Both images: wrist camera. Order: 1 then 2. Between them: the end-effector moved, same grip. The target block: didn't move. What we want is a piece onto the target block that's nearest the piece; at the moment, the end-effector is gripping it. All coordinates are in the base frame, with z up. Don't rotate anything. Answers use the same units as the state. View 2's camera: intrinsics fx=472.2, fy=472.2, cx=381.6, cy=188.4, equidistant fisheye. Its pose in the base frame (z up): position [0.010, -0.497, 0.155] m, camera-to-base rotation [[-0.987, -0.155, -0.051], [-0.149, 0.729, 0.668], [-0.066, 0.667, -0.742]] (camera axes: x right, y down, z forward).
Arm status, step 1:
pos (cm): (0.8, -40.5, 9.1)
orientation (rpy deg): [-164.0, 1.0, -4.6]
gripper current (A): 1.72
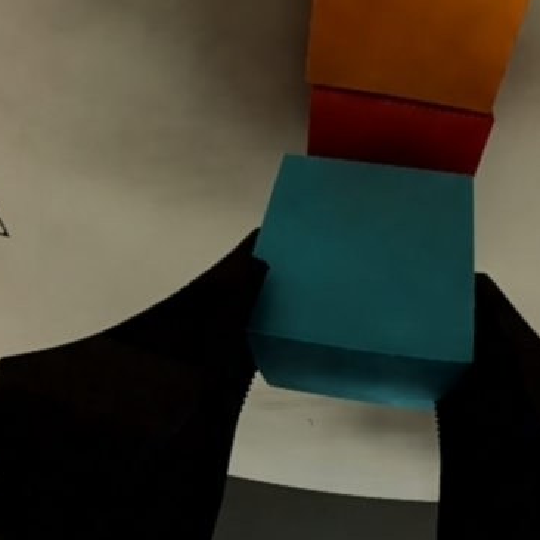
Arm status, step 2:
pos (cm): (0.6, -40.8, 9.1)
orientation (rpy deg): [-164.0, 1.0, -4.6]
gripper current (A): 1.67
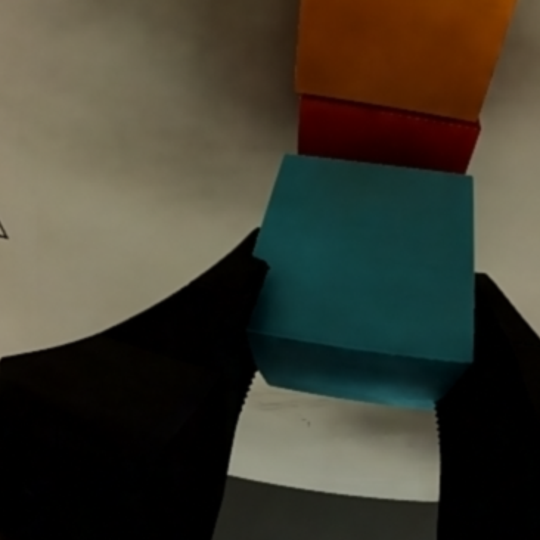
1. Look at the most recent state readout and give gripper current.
1.67 A
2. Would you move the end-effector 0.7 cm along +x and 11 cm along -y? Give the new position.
(1.3, -51.8, 9.1)
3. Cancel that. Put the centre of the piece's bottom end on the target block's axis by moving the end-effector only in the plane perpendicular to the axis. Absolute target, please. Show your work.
Now at (0.6, -40.8, 9.1)
Move by (0.0, -0.6, 0.0)
x: 0.6 + 0.0 = 0.6
y: -40.8 - 0.6 = -41.4
z: 9.1 + 0.0 = 9.1
Answer: (0.6, -41.4, 9.1)
